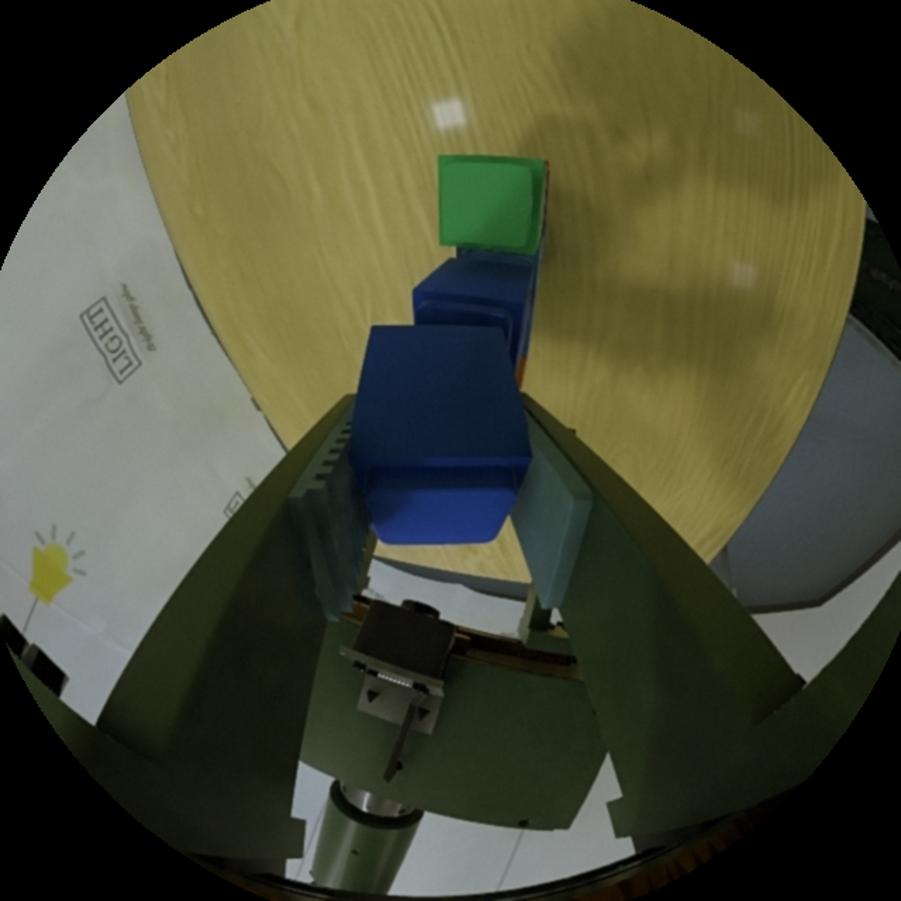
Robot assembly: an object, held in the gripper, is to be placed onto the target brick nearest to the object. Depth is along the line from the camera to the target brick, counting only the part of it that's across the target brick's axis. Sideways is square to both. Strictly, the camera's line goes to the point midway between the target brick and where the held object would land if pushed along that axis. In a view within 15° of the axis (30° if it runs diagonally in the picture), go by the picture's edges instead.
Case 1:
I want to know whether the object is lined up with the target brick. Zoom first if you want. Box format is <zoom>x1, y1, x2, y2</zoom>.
<zoom>170, 190, 540, 560</zoom>
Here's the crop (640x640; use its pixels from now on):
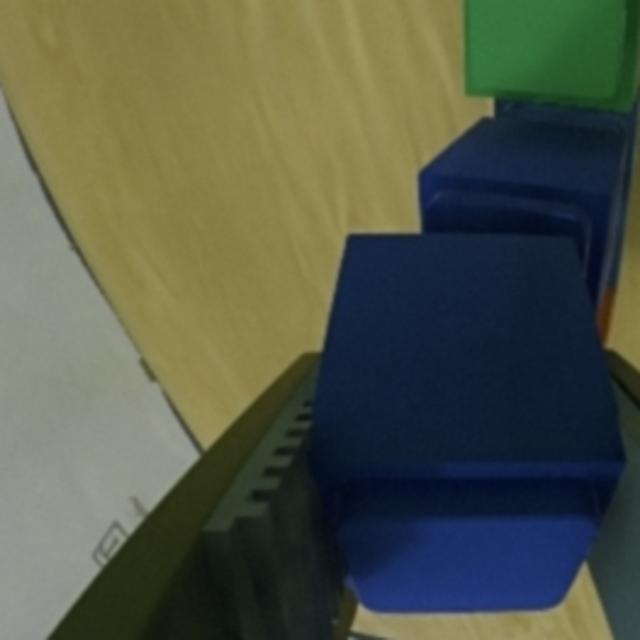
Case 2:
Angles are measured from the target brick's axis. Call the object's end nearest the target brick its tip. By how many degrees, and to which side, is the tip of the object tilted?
20° to the left
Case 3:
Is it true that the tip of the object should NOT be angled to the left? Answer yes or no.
yes
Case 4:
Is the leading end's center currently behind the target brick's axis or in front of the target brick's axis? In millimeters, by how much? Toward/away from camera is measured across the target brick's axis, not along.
3.8 mm behind
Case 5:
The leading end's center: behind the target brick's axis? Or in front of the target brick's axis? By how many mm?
3.8 mm behind
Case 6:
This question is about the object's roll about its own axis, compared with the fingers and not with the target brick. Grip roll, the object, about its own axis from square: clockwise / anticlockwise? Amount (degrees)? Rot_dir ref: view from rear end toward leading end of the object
1° clockwise
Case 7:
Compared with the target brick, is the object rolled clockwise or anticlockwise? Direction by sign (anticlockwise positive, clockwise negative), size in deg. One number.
-4
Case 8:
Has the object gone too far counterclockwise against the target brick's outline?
No
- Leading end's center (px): [457, 316]
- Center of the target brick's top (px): [501, 279]
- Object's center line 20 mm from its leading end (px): [460, 415]
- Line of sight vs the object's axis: 41°
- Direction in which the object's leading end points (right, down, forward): [-0.05, -0.82, 0.58]
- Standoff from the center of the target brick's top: 9.5 mm
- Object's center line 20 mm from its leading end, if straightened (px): [410, 399]
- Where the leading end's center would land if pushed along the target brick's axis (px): [475, 286]
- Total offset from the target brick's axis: 5.1 mm
